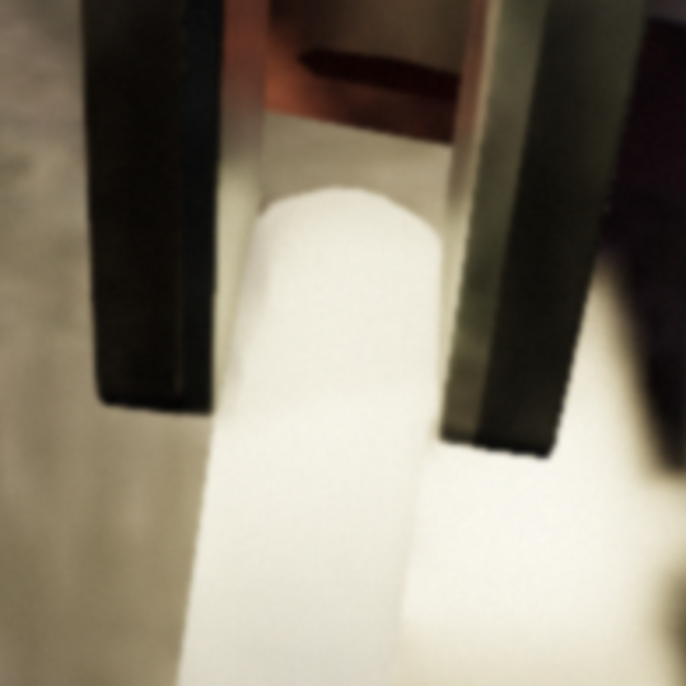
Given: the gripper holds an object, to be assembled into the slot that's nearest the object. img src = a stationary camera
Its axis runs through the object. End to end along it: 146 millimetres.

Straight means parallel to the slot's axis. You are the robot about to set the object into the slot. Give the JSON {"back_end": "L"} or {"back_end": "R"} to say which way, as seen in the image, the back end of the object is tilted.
{"back_end": "R"}

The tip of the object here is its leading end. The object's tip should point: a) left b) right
b

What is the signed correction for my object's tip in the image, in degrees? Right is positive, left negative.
6°

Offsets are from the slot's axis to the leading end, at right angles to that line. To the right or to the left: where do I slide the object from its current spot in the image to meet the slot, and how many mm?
To the right, 1.1 mm

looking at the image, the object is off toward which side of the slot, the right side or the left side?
the left side

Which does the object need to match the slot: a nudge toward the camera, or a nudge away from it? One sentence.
It needs a nudge toward the camera.

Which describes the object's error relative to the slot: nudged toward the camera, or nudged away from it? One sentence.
It's nudged away from the camera.

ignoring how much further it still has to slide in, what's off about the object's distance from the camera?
it's too far
